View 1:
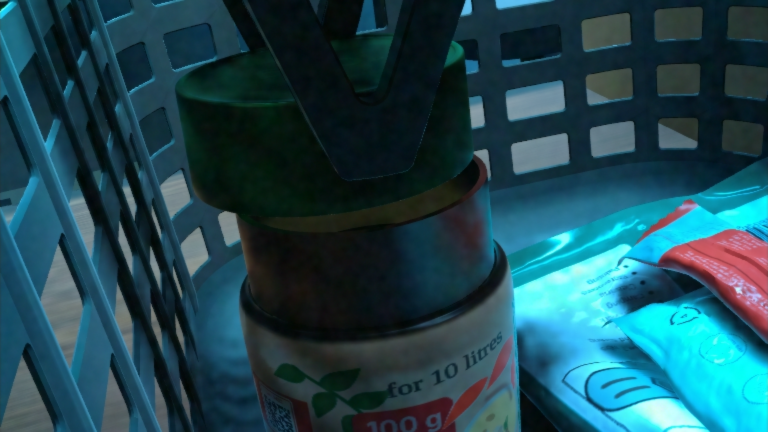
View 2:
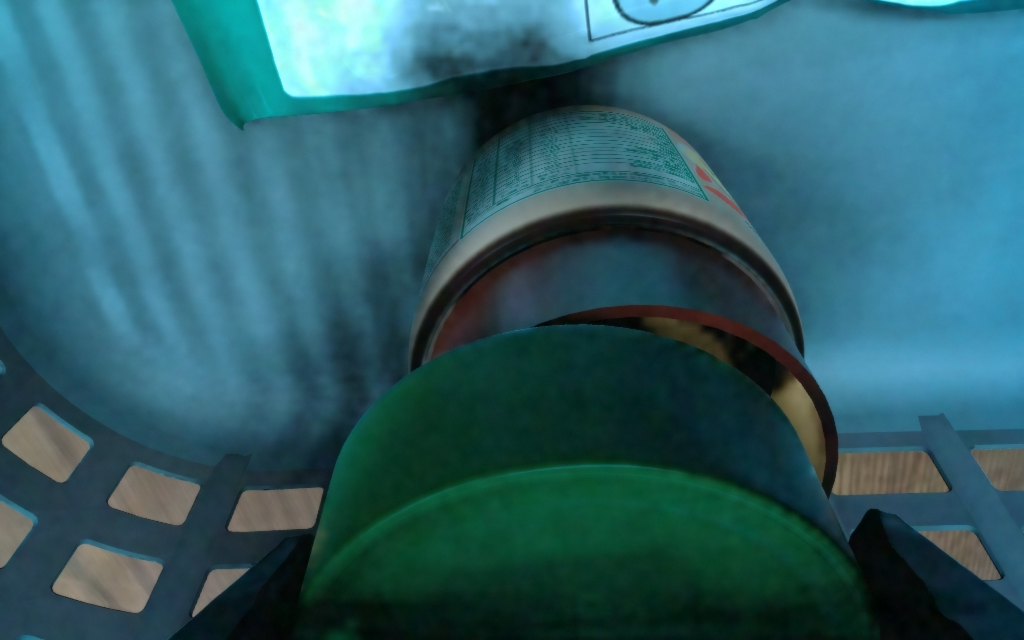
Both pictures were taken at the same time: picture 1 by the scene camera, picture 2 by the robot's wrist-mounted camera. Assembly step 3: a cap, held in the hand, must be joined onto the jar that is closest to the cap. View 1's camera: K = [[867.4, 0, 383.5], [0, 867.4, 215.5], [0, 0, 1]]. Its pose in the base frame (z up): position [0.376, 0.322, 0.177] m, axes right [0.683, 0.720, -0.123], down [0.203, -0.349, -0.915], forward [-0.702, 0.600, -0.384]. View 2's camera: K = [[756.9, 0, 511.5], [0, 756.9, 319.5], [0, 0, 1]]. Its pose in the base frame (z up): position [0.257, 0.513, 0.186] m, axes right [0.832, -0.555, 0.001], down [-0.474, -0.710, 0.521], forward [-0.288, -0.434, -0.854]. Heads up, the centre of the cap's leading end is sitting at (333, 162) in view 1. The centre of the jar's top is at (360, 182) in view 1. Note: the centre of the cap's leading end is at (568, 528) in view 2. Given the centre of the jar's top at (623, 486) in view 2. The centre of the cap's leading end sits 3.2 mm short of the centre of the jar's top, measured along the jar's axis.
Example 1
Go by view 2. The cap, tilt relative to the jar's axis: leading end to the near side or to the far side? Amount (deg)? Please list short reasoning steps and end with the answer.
If it were straight, the cap would be seen about 47° from end-on
It's seen about 46° from end-on
Its rear end leans 47 - 46 = 1° to the near side, so its leading end points to the far side
Answer: far side, 1 degree
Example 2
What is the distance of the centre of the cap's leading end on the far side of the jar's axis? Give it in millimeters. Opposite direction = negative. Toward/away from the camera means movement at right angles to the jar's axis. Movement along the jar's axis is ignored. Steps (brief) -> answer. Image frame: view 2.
View 2: leading end at (568, 528), jar at (623, 486)
View 1: leading end at (333, 162), jar at (360, 182)
Let g be the gap along the axis, d the offset away from view 2's camera, and s the offset to the right in view 2
s ≈ -8.4 mm
In view 2 it looks 4.5 mm out along the axis: 0.7 g + 0.71 d + 0.04 s = 4.5
In view 1 it looks 5.5 mm out along the axis: 0.94 g - 0.08 d - 0.33 s = 5.5
Solving: g = 3.2 mm, d = 3.6 mm
Answer: 3.6
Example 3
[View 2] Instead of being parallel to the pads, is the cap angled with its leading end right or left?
left
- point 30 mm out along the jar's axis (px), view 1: (341, 55)
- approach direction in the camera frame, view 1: [0.12, 0.92, 0.38]
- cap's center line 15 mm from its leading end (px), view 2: (575, 619)
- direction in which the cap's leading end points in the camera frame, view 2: [0.00, -0.51, 0.86]
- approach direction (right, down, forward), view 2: [0.00, -0.52, 0.85]
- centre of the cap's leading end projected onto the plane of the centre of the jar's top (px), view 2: (567, 511)
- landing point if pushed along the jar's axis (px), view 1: (335, 175)
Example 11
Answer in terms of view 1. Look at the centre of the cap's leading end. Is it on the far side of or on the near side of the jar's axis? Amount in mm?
far side, 7.3 mm
